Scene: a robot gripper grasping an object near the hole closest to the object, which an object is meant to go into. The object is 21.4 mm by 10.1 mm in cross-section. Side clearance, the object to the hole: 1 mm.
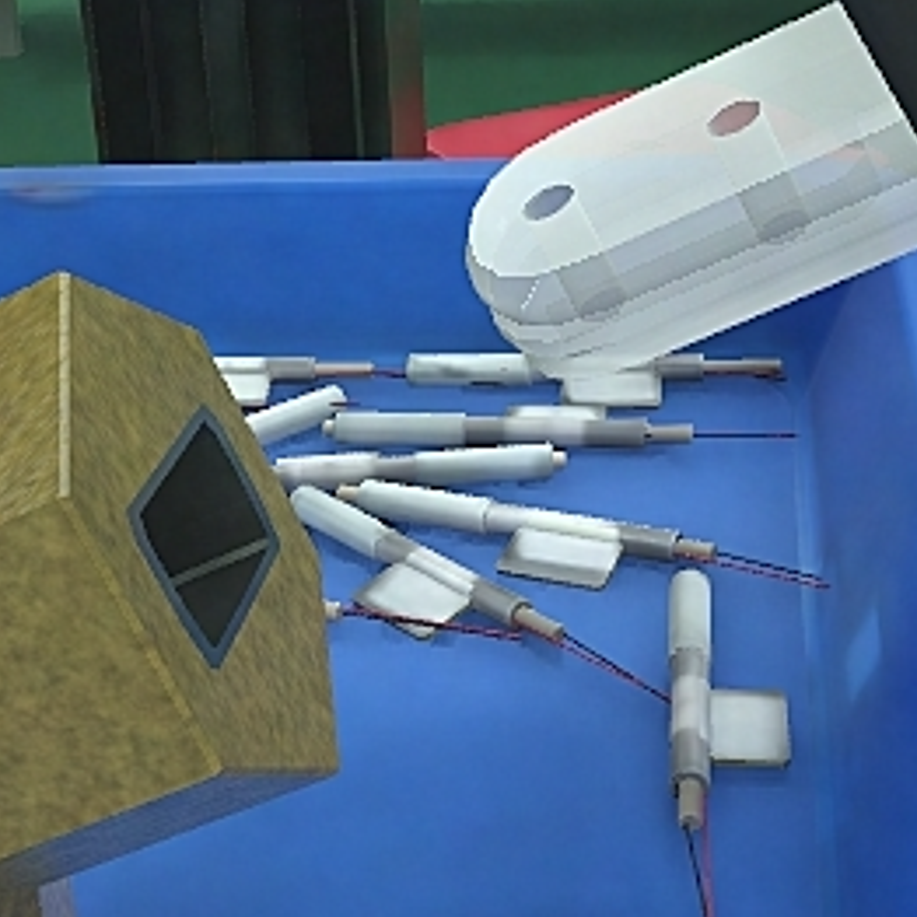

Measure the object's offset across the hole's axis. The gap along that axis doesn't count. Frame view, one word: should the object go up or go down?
down

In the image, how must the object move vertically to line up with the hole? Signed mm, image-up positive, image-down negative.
-8.1 mm
